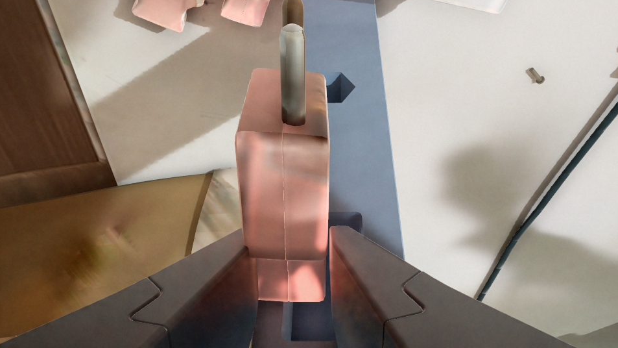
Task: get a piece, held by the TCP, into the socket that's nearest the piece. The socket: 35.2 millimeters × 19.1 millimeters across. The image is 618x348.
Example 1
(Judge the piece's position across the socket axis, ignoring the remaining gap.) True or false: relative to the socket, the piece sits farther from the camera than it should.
False
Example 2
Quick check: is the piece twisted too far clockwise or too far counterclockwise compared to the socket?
counterclockwise
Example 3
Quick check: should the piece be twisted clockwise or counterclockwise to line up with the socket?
clockwise
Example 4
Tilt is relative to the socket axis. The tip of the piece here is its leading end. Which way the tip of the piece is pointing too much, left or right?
It points too much to the left.
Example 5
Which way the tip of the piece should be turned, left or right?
It should be turned to the right.
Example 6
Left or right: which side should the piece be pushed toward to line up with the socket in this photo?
right
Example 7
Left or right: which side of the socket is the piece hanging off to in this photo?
left
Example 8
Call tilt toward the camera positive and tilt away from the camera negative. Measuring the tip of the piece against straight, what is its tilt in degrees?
+14.6°
